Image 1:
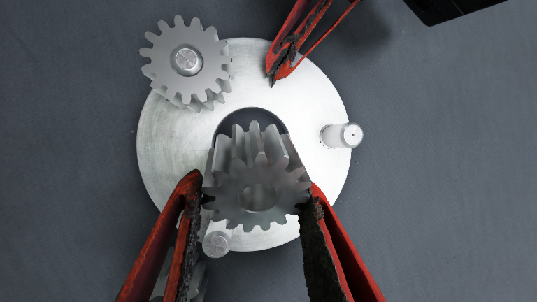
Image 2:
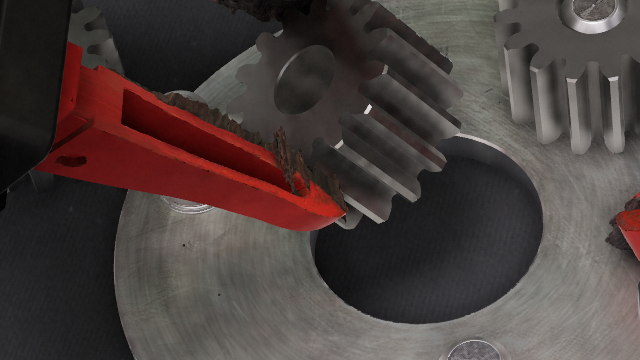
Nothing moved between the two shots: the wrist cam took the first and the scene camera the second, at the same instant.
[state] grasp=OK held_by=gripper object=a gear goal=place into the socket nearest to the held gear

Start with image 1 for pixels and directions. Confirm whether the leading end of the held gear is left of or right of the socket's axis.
left

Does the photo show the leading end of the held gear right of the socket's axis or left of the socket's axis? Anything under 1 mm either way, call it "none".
left

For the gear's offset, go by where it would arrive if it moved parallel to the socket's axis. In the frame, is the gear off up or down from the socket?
down

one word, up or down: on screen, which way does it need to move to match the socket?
up

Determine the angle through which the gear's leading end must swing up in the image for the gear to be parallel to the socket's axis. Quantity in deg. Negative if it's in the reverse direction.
-31

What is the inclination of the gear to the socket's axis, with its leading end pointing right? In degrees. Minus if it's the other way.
-1

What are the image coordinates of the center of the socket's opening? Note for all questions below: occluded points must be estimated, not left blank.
[252, 147]

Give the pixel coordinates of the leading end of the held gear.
[253, 160]

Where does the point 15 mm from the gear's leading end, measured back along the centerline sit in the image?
[256, 180]

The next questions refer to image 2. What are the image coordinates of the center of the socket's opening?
[425, 224]

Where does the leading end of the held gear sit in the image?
[381, 136]

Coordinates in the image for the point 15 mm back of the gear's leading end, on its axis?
[336, 103]

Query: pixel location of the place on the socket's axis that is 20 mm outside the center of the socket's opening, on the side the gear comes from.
[415, 167]

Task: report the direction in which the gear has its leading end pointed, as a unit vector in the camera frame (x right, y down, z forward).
[0.63, 0.43, 0.65]

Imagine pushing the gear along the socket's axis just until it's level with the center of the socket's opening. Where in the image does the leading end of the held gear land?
[398, 221]

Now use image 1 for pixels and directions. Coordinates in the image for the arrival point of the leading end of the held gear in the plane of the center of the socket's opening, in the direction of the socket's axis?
[250, 155]
